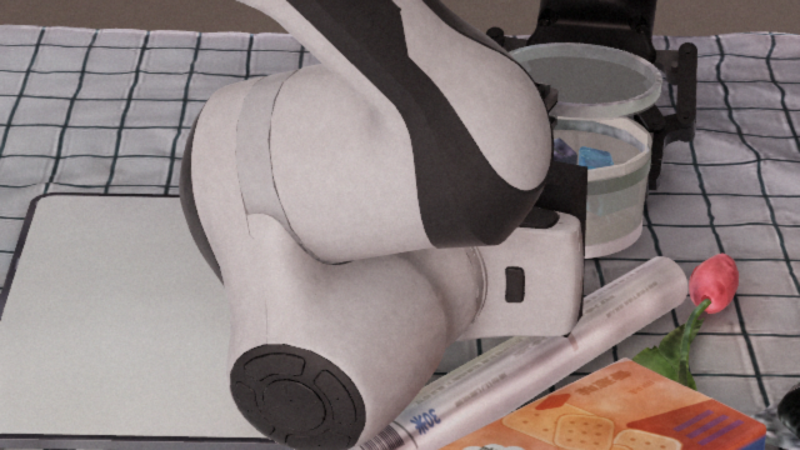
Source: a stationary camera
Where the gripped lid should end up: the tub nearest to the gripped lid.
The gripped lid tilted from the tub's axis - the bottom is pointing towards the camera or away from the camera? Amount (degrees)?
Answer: 0°
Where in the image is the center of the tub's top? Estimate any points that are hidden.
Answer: [572, 138]
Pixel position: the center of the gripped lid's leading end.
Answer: [575, 87]
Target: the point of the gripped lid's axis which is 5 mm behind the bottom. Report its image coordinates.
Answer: [576, 80]
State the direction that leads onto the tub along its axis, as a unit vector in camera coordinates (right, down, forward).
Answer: [-0.02, 0.90, 0.44]
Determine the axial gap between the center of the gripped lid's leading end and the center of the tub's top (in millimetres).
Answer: 33.9 mm
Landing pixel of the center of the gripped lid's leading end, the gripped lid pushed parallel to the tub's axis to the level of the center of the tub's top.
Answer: [572, 139]
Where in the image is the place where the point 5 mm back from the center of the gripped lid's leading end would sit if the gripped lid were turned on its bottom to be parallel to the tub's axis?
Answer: [576, 80]
